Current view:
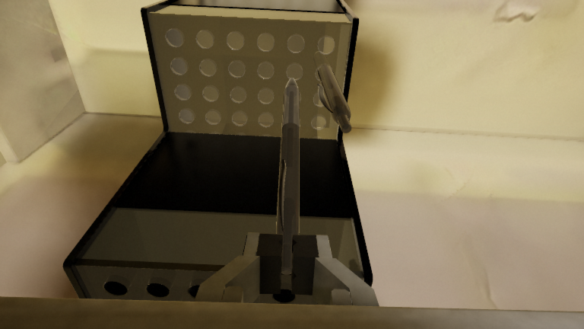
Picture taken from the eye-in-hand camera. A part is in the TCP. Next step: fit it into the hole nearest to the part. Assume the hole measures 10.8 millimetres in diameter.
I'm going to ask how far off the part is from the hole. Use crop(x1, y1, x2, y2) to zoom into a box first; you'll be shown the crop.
crop(250, 20, 350, 120)
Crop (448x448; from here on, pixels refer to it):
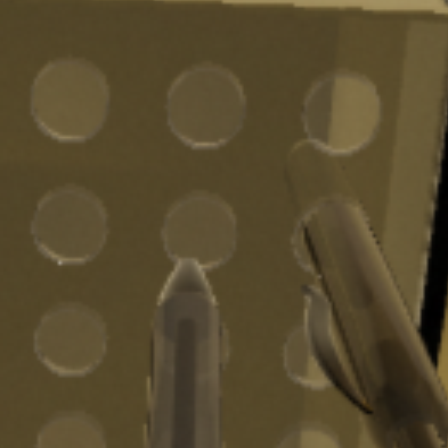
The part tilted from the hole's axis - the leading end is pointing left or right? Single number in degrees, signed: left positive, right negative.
+1
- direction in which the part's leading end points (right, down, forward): [0.02, -0.72, 0.69]
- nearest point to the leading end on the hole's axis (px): (199, 240)
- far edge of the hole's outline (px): (197, 268)
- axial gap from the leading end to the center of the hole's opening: 0.0026 m
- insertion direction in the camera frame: [0.03, -0.57, 0.82]
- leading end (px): (188, 265)
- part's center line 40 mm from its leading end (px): (184, 420)
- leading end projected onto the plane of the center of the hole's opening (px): (189, 259)
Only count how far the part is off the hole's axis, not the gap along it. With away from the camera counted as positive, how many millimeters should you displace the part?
-4.1 mm
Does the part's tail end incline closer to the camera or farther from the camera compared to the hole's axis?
farther
